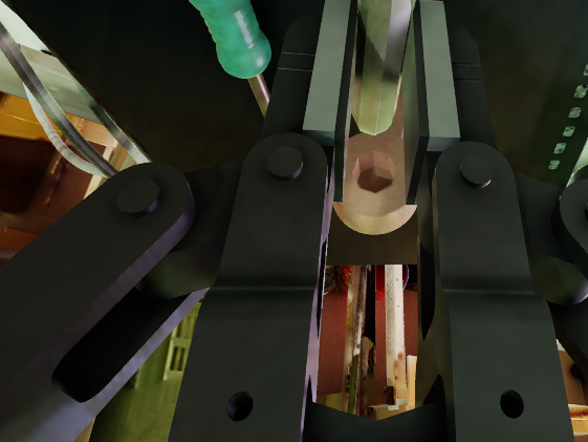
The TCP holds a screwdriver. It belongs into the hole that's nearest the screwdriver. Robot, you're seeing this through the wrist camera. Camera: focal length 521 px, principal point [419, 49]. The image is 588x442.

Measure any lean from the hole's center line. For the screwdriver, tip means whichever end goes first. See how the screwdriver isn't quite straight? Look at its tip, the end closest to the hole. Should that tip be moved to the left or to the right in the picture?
Right

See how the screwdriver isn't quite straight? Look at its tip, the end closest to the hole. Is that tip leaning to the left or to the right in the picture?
Left

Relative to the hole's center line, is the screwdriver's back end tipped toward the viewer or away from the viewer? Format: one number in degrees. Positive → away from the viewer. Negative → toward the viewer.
-2

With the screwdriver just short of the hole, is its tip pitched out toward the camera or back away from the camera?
Back away from the camera

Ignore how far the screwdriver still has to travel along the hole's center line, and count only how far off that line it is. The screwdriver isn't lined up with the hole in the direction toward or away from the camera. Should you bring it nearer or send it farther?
Nearer

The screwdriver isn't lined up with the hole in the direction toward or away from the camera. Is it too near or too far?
Too far
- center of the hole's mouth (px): [374, 171]
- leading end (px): [372, 117]
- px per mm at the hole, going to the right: 3.4
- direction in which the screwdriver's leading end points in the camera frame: [-0.12, 0.60, 0.79]
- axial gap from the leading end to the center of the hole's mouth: 24.4 mm
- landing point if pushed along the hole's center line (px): [375, 160]
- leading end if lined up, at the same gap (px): [370, 129]
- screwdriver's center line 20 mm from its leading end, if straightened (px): [369, 73]
